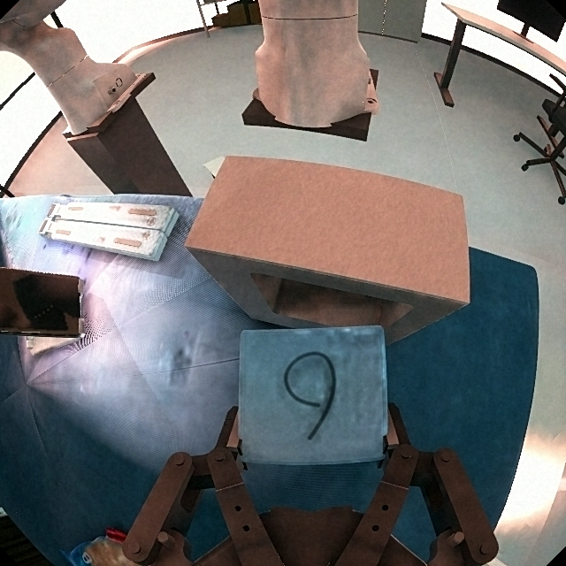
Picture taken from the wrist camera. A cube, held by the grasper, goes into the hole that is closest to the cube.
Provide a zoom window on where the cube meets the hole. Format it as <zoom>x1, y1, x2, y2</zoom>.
<zoom>180, 220, 450, 490</zoom>
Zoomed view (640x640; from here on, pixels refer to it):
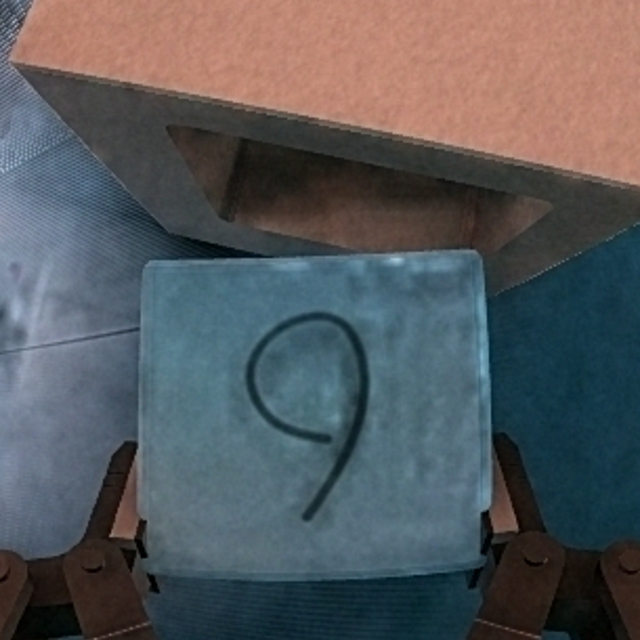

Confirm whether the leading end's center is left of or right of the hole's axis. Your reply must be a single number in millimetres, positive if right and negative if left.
-5.6

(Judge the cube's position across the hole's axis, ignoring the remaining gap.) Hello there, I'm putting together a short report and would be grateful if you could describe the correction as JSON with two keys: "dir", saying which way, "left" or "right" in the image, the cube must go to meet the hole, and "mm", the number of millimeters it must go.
{"dir": "right", "mm": 5.6}

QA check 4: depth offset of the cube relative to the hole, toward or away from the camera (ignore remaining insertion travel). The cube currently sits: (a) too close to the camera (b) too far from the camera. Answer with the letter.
b

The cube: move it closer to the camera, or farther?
Closer

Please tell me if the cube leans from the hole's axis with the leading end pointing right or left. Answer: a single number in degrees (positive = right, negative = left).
-15

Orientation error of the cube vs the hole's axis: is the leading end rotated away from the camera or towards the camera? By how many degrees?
4° towards

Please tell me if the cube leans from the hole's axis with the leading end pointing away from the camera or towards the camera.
towards

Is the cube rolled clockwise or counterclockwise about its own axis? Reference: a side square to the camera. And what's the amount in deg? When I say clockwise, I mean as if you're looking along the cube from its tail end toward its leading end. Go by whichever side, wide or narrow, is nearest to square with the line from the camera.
0°

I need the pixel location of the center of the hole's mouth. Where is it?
(350,215)

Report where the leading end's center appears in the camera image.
(313,272)

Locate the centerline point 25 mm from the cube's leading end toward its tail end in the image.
(316,371)

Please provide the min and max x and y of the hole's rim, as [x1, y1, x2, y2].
[161, 121, 561, 272]

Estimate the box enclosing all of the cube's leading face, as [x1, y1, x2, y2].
[140, 245, 485, 285]

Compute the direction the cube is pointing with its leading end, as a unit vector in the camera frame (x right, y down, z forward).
[-0.01, -0.96, 0.29]

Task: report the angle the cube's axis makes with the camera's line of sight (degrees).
85

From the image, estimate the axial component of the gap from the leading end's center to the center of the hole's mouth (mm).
11.9

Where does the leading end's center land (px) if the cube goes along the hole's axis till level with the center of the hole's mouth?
(324,227)

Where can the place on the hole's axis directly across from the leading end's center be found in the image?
(339,265)
